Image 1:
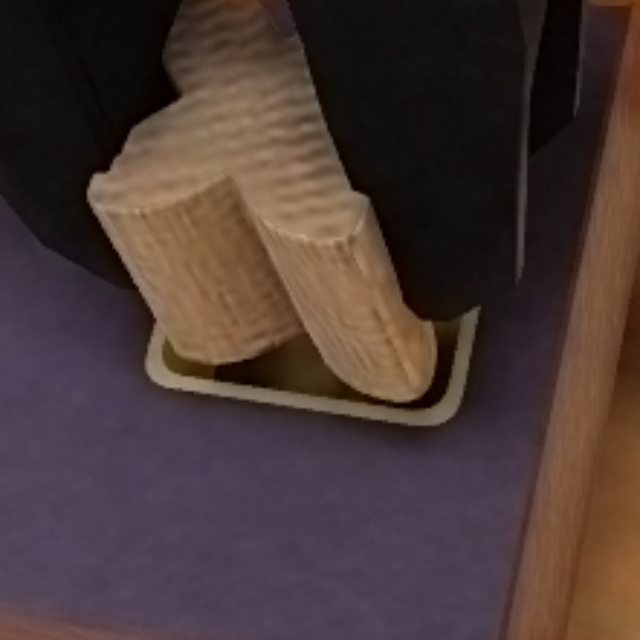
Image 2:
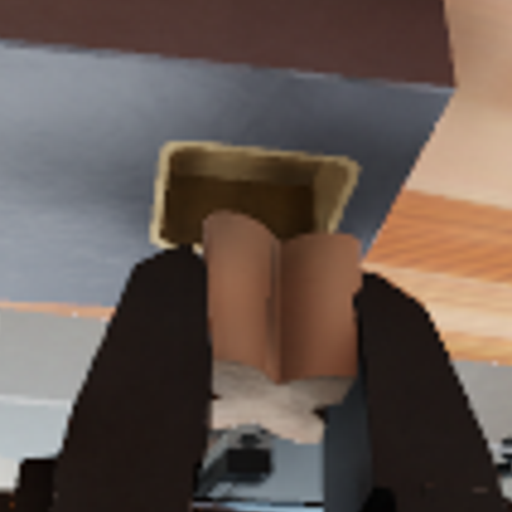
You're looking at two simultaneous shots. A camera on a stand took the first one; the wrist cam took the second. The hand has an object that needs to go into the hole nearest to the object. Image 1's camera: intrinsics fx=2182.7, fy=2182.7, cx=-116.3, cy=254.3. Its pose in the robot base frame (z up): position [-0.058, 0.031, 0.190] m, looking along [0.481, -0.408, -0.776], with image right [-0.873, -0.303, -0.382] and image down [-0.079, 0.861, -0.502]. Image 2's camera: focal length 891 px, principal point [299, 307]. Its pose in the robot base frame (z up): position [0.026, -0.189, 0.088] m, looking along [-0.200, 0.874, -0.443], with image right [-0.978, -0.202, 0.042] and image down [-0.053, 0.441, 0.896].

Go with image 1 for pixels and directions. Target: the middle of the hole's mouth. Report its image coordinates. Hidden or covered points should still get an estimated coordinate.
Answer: [326, 264]
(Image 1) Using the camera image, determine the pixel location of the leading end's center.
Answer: [333, 267]
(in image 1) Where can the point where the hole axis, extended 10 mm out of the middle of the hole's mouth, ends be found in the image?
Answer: [302, 210]
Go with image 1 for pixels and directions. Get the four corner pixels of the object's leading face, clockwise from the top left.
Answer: [254, 143], [505, 168], [422, 406], [163, 364]
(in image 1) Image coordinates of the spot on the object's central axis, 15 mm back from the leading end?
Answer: [289, 171]
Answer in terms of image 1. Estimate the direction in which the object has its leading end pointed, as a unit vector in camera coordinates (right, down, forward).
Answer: [0.41, 0.56, 0.72]
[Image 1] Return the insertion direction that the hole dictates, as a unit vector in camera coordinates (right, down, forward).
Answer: [0.38, 0.50, 0.78]
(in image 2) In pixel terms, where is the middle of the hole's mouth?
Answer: [251, 206]
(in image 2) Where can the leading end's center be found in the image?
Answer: [269, 266]
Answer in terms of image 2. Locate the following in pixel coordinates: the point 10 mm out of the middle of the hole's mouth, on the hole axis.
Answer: [252, 260]
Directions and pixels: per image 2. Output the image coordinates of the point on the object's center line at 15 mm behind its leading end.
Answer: [268, 348]
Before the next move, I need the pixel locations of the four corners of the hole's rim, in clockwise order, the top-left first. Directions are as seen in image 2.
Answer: [170, 145], [357, 162], [316, 256], [157, 245]
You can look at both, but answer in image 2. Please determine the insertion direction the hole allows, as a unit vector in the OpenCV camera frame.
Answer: [-0.04, -0.90, 0.44]
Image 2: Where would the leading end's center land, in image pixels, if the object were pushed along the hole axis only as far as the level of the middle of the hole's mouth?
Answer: [268, 223]
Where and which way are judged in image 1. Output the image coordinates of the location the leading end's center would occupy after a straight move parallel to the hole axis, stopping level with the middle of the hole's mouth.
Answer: [352, 310]
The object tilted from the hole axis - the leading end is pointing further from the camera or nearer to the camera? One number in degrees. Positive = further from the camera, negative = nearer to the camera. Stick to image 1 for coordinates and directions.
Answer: -5
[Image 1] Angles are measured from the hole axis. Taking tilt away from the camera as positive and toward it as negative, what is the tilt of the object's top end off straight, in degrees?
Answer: +5°
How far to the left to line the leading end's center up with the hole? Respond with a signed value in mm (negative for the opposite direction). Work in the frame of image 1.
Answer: 0.5
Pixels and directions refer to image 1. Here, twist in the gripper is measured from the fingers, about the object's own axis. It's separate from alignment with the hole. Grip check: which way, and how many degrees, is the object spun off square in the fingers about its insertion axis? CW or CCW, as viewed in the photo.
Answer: CW 3°
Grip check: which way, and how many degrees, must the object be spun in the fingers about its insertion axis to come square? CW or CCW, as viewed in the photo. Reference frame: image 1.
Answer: CCW 3°
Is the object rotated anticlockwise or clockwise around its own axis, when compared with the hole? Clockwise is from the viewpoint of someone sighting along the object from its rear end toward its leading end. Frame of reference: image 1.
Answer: Clockwise
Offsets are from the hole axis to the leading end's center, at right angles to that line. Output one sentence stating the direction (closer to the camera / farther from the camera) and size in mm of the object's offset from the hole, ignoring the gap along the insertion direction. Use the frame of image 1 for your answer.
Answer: The object is 5.9 mm closer to the camera.
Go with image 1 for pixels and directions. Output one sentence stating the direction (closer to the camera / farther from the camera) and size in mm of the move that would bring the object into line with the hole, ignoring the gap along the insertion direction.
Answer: Move it 5.9 mm farther from the camera.
